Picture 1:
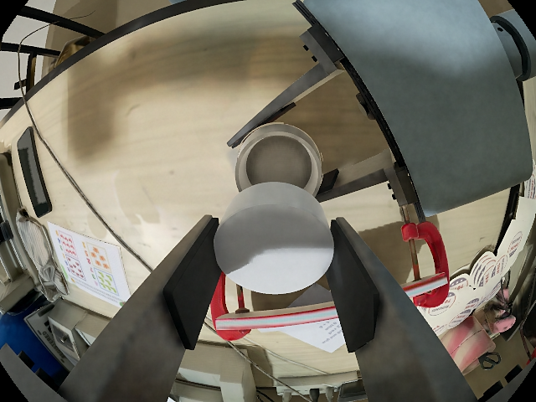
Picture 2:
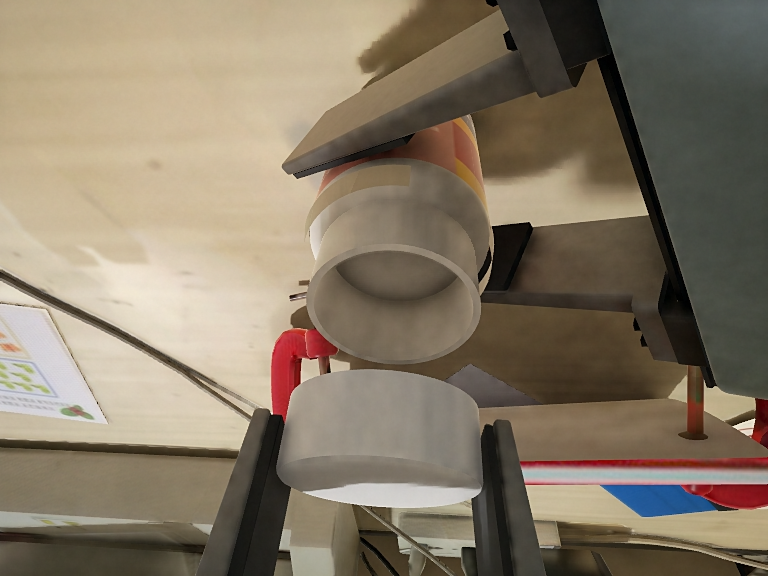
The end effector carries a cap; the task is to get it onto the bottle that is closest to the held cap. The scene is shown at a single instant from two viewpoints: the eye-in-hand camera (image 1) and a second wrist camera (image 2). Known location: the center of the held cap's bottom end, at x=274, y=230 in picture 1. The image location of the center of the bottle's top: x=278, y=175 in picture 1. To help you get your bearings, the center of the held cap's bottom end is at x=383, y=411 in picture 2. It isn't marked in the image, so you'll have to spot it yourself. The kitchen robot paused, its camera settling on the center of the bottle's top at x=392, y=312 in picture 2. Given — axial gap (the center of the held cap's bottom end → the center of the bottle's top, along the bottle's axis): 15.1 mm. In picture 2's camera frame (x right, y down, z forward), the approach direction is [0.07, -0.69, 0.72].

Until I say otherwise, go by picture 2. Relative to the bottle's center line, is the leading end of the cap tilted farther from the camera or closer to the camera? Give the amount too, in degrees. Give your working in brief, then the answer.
If it were straight, the cap would be seen about 60° from end-on
It's seen about 69° from end-on
Its back end leans 69 - 60 = 9° farther from the camera, so its leading end points closer to the camera
=> closer, 9 degrees

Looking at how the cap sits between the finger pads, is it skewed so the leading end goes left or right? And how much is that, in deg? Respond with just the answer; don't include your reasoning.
right, 1 degree

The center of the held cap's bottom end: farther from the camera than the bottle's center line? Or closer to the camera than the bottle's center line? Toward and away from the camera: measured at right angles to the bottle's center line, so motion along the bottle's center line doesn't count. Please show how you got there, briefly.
Leading end at x=383, y=411, bottle at x=392, y=312
Gap along the axis ≈ 15.1 mm
Pushed straight on, it lands at x=386, y=367
Its miss has a component of 54.8 px farther from the camera
Scale that way ≈ 2.22 px/mm
Offset = 54.8 / 2.22 = 24.7 mm
=> farther

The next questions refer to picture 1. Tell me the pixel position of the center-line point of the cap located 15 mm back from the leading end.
x=273, y=250

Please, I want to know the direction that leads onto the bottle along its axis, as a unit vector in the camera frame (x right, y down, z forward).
[0.05, -0.31, 0.95]

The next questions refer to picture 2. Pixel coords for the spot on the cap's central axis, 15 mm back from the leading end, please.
x=379, y=467

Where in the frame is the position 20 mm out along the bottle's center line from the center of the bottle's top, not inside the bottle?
x=388, y=375

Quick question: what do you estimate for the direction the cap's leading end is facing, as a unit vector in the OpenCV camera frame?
[0.07, -0.80, 0.60]

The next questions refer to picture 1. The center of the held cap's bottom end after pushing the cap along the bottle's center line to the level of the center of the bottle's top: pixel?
x=275, y=219

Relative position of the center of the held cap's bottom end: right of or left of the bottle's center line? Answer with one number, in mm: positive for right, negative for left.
-0.5

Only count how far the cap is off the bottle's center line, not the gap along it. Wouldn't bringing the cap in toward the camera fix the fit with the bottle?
Yes

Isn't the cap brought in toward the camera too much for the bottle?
No
